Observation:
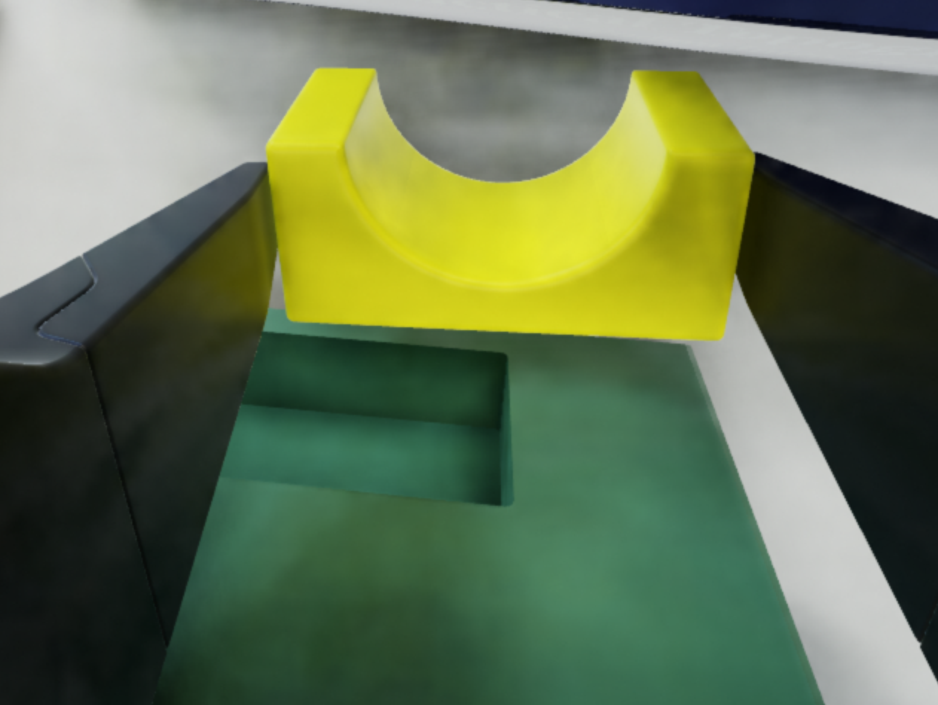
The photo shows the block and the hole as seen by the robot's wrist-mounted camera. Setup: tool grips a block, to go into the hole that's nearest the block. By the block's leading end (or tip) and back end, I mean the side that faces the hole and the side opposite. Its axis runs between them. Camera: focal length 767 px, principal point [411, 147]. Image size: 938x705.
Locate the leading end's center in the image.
[498, 273]
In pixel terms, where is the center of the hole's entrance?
[311, 401]
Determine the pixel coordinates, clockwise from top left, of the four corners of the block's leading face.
[328, 219], [679, 229], [725, 345], [284, 325]
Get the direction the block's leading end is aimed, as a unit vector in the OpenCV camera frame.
[0.03, 0.91, 0.42]
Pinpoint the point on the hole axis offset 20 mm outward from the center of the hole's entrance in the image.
[308, 294]
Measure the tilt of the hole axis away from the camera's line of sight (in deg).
47
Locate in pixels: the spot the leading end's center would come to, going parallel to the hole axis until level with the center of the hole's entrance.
[488, 373]
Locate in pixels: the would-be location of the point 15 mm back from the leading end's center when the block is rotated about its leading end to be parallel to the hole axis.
[507, 187]
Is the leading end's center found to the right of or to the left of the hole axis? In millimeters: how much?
28.2 mm right
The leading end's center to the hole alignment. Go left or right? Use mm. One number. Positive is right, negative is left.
-28.2
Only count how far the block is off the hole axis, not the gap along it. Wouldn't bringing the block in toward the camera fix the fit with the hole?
Yes
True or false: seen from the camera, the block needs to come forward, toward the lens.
True
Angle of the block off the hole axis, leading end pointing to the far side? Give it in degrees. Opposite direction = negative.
1
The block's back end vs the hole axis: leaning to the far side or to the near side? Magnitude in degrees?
1 degree to the near side
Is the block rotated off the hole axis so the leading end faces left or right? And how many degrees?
4 degrees right
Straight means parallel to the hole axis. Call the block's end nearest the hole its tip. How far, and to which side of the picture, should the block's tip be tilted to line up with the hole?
4° to the left
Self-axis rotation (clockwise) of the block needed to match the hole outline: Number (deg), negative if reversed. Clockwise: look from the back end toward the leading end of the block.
-1
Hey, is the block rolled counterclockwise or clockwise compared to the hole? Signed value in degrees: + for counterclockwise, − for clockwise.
-1
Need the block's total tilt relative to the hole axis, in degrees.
4
